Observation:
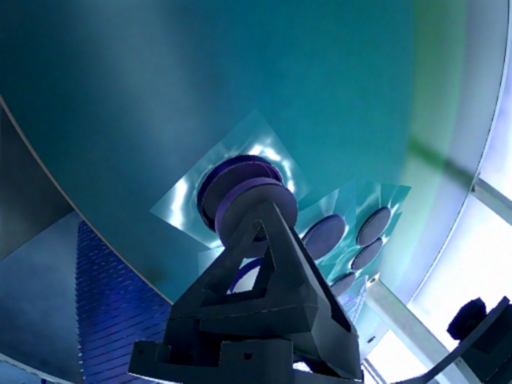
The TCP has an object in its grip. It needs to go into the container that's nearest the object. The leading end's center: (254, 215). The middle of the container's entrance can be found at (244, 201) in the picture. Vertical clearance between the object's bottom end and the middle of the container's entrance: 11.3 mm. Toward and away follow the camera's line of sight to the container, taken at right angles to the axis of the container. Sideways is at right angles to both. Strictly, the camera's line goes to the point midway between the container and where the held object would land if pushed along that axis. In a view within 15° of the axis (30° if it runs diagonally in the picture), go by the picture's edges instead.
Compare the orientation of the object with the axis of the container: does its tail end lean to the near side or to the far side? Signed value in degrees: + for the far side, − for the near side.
-9
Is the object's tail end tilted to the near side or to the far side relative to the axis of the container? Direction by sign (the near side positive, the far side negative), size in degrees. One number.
9
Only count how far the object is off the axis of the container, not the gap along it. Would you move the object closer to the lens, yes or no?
Yes
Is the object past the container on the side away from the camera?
Yes
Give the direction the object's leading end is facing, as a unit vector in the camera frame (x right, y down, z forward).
[-0.42, -0.40, 0.82]
